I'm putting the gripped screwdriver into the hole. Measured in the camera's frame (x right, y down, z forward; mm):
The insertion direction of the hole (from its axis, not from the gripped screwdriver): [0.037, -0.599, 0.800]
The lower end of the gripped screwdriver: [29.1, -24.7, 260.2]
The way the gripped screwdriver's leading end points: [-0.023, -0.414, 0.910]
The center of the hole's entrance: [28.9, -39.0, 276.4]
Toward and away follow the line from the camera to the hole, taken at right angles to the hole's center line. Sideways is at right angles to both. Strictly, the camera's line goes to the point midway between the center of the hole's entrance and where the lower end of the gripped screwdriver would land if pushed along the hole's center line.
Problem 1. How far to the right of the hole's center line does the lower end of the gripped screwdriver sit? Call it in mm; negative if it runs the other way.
0.7
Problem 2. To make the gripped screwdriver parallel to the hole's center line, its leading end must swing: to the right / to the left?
Right
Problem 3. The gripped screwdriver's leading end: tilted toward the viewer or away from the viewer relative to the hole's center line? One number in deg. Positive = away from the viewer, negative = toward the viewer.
12
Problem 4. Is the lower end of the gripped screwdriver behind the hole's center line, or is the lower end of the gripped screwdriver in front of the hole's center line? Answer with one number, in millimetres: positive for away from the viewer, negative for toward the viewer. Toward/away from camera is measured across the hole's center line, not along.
1.9
